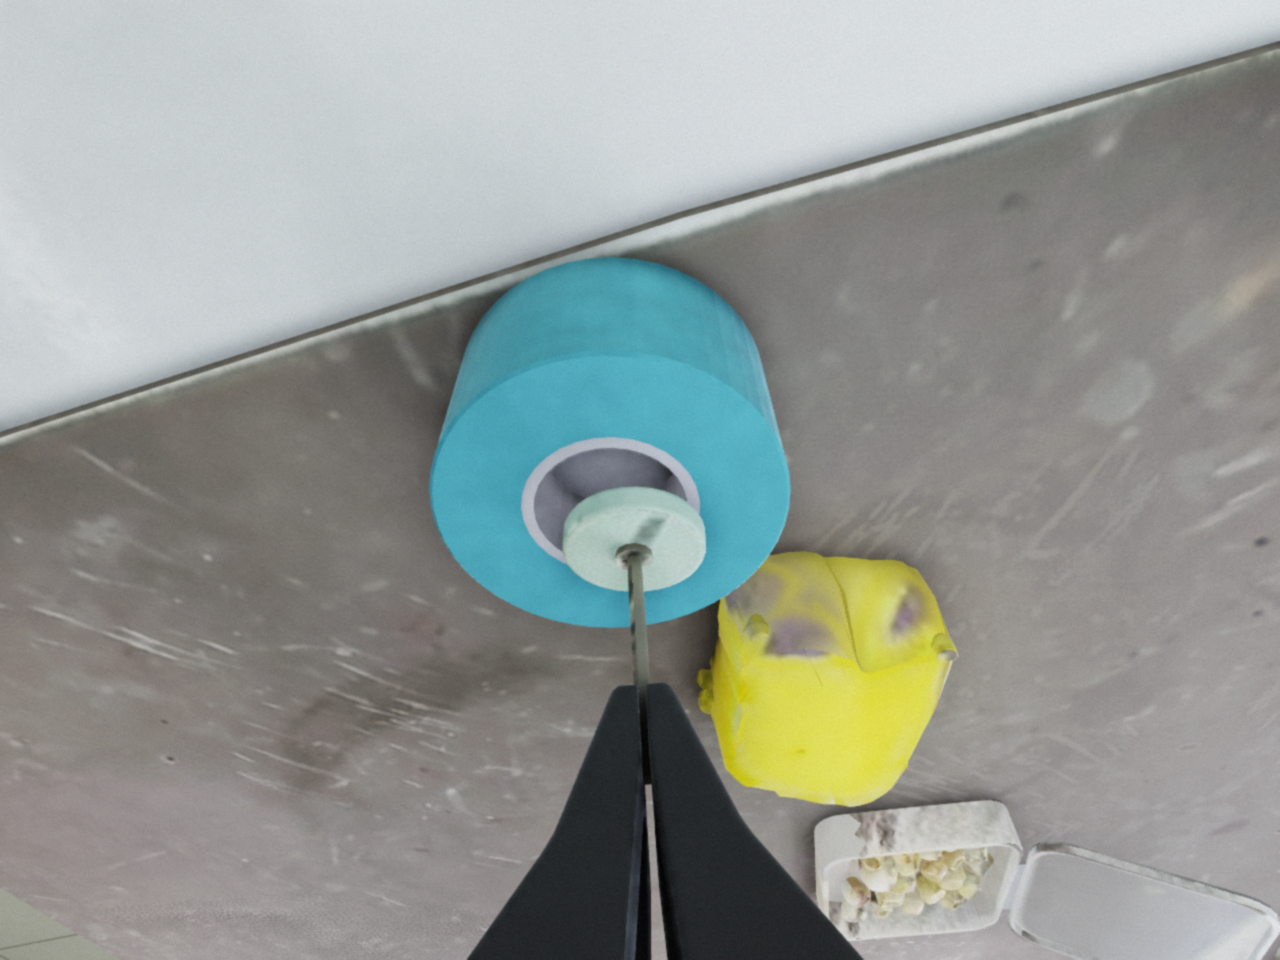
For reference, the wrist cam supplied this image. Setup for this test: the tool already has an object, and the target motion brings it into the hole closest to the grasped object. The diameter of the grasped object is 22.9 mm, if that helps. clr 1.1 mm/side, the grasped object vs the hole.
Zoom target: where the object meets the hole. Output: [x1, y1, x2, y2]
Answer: [480, 400, 810, 730]
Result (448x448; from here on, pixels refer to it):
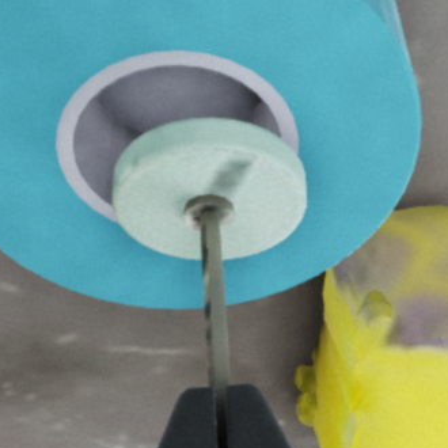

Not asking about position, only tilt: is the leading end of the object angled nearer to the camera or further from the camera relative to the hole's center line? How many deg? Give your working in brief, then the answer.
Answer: Leading end at (209, 176)
20 mm back along its center line: (209, 323)
If it were straight, that would be at (211, 303)
The difference has a component of 23.1 px further from the camera
At about 6.22 px/mm, that's 23.1 / 6.22 = 3.7 mm
Its rear end leans asin(3.7 / 20) = 11° that way, so its leading end points nearer to the camera
So: 11° nearer

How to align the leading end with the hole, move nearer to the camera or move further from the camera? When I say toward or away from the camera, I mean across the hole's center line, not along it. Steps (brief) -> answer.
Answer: Leading end at (209, 176), hole at (177, 149)
Gap along the axis ≈ 2.8 mm
Pushed straight in, it lands at (209, 161)
Its miss has a component of 12.0 px further from the camera
Scale that way ≈ 6.22 px/mm
Offset = 12.0 / 6.22 = 1.9 mm
So: Nearer
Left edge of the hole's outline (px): (72, 149)
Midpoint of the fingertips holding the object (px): (222, 426)
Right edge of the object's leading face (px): (305, 177)
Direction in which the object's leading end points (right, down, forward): [0.00, -0.76, 0.65]
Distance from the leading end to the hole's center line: 4.3 mm
